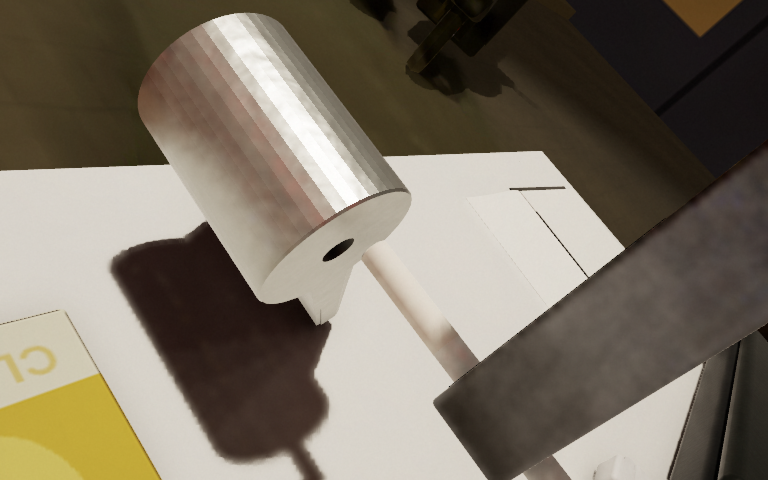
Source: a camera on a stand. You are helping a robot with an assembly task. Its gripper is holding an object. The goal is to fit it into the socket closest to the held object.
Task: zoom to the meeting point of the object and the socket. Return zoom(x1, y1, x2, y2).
zoom(280, 170, 470, 360)
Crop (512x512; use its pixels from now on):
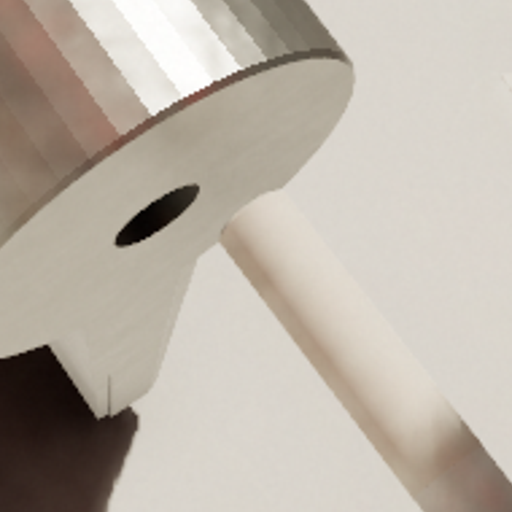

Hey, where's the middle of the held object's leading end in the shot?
(249,214)

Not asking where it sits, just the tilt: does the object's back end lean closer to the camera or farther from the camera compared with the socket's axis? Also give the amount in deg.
closer, 2°

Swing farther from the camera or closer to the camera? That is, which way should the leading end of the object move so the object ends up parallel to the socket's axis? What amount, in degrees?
closer, 2°

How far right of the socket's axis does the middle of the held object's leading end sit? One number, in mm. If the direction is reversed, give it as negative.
+6.3

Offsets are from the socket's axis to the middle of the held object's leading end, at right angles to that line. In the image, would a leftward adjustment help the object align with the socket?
Yes

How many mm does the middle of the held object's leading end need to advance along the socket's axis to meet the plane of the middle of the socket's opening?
5.7 mm

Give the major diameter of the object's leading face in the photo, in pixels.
83 px

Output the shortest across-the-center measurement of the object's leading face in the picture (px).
22 px

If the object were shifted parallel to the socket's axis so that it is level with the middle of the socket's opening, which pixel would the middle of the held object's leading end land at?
(210,160)

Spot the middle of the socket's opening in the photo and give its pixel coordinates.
(157,216)

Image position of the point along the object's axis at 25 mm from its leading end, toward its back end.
(439,460)

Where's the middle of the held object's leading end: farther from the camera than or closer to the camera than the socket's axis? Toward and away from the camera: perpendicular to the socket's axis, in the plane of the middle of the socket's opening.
closer

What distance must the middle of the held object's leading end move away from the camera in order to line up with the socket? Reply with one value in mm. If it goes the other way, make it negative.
+4.3

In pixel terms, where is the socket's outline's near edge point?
(148,205)

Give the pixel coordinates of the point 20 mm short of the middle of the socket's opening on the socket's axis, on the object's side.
(293,408)
